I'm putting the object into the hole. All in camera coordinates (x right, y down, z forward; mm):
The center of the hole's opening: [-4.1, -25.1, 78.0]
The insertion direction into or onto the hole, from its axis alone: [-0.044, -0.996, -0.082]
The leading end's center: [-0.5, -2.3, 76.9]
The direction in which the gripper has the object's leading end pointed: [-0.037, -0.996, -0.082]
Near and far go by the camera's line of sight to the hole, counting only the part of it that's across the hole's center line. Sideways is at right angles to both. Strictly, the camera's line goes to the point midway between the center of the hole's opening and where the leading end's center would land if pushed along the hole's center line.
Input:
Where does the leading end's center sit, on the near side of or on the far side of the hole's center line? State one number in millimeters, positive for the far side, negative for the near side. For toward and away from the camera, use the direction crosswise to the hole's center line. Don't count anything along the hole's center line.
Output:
-3
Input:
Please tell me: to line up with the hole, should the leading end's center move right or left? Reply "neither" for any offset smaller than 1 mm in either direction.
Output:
left
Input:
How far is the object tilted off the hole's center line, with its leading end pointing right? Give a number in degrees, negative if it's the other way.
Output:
0
